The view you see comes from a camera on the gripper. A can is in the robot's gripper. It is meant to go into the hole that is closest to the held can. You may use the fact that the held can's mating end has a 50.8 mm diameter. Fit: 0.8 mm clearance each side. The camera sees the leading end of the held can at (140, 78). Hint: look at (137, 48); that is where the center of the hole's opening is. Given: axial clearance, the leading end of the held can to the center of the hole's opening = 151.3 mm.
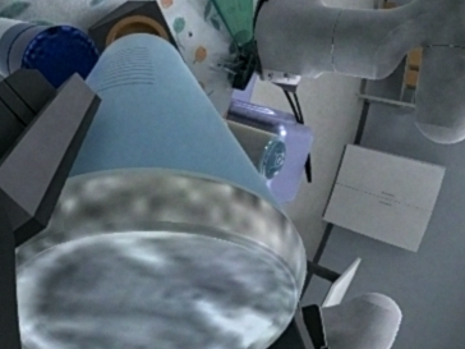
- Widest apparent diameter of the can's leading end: 92 px
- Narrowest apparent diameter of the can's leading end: 88 px
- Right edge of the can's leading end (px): (186, 78)
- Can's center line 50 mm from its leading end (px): (141, 111)
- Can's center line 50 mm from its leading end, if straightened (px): (143, 103)
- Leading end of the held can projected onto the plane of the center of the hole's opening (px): (138, 48)
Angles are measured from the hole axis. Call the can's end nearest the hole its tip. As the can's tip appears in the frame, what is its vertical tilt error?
Tip tilted up
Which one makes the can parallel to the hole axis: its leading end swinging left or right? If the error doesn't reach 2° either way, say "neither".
neither
